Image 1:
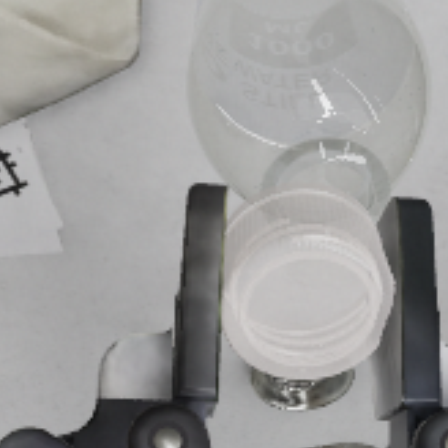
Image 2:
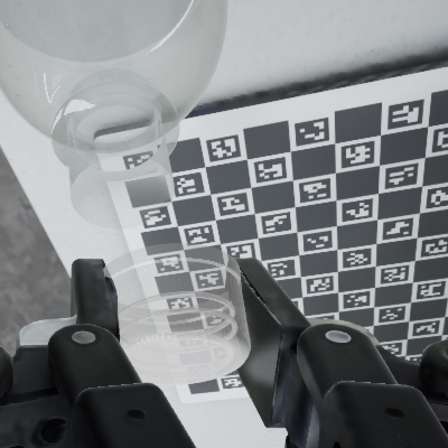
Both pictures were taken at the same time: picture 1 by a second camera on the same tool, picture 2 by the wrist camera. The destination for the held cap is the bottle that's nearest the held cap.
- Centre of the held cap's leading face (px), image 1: [299, 256]
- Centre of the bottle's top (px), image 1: [326, 199]
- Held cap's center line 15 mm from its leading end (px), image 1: [306, 300]
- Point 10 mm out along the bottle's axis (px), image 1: [330, 226]
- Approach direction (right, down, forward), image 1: [-0.07, -0.54, 0.84]
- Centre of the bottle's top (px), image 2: [115, 139]
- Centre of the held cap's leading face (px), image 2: [168, 278]
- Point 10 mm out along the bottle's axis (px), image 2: [119, 167]
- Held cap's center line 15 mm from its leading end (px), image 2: [175, 341]
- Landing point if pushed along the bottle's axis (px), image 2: [150, 172]
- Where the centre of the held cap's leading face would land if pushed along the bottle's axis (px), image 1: [289, 157]
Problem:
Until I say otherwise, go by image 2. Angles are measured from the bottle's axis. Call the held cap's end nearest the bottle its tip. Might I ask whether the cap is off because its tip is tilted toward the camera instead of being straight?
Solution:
Yes
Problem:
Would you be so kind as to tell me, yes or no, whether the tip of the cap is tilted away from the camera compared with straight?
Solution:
No
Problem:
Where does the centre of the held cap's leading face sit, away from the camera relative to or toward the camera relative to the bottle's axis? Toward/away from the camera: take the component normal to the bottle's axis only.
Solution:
Away
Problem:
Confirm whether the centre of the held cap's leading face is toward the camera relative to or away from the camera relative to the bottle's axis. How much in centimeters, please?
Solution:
Away, 1.28 cm
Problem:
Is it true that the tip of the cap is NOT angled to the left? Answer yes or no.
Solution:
yes
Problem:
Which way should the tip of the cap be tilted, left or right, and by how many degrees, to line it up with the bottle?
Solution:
Left, 2 degrees
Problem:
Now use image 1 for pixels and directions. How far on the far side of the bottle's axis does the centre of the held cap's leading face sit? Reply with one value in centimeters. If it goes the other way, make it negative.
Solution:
-1.30
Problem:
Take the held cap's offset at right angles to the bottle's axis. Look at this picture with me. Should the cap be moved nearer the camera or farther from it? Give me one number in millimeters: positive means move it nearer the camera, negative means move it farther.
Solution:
-13.0 mm
